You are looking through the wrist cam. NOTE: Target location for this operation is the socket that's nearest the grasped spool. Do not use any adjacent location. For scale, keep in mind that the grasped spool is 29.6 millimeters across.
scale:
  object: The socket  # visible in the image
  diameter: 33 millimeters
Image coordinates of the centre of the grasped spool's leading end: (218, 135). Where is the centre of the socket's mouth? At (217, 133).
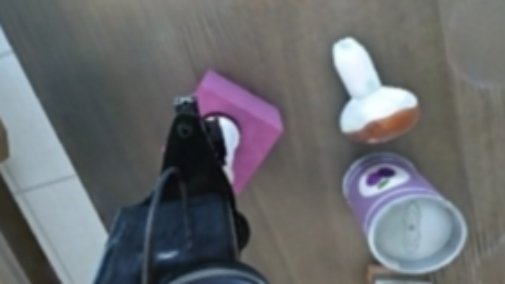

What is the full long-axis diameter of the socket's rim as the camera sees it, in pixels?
46 px
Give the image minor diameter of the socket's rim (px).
42 px
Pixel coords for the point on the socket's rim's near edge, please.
(222, 112)
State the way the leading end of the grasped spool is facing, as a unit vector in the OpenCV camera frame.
[0.11, -0.32, 0.94]
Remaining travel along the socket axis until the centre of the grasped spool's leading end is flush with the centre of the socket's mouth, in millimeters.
Unclear from this far: probably 0 to 7 mm. A closer look would settle it.
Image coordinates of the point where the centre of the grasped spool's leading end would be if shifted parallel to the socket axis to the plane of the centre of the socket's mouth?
(218, 133)
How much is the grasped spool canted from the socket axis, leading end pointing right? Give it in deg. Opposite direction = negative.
1
